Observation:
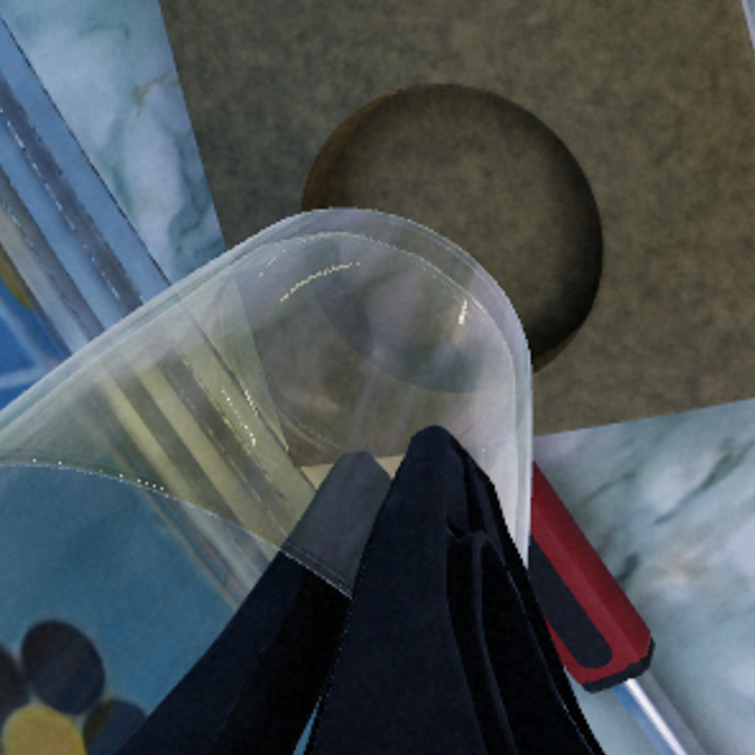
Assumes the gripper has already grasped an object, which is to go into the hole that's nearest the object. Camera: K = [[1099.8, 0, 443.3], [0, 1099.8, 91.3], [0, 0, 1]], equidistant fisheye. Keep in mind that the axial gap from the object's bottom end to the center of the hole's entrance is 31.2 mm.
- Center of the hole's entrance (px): (444, 243)
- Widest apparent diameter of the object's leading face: 323 px
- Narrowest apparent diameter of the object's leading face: 261 px
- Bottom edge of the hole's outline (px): (444, 391)
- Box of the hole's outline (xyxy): [299, 83, 603, 392]
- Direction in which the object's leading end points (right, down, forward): [0.22, -0.30, 0.93]
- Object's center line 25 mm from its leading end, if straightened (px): (314, 401)
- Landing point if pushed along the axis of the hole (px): (423, 305)
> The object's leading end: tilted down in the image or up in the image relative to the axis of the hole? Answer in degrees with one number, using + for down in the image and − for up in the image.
-11.5
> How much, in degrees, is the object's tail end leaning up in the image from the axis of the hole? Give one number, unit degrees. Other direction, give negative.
-11.5
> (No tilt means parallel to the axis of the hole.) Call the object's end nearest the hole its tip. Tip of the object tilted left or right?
Left
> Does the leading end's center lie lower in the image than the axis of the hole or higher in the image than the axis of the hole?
Lower
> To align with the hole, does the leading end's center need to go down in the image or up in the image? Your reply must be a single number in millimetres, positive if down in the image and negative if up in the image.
-14.1
